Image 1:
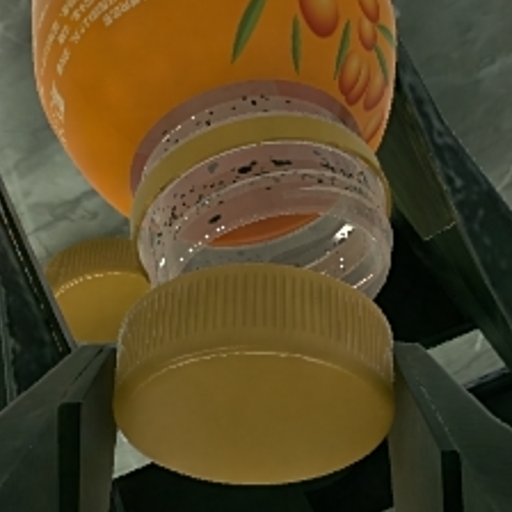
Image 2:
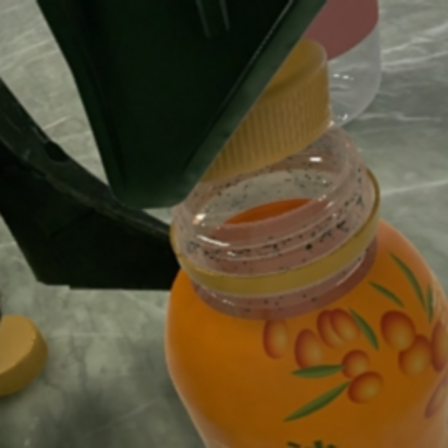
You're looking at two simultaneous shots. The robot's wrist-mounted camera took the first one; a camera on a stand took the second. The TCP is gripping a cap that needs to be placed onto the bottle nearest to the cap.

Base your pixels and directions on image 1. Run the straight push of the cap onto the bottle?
Not yet. Swing the cap's rear end 12° to the right and 3° further from the camera, pivoting on its leading end. Move the cap 6 mm to the right and 6 mm nearer to the camera. Then slide it straight on.
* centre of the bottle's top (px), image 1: (279, 285)
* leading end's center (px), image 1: (256, 347)
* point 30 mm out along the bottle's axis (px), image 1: (327, 468)
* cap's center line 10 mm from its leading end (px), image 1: (255, 406)
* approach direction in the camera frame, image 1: [-0.22, -0.76, 0.61]
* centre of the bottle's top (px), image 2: (257, 169)
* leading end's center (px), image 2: (220, 138)
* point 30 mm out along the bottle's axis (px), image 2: (224, 26)
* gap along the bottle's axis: 5 mm
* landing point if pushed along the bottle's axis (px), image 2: (225, 160)
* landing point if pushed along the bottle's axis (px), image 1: (249, 317)
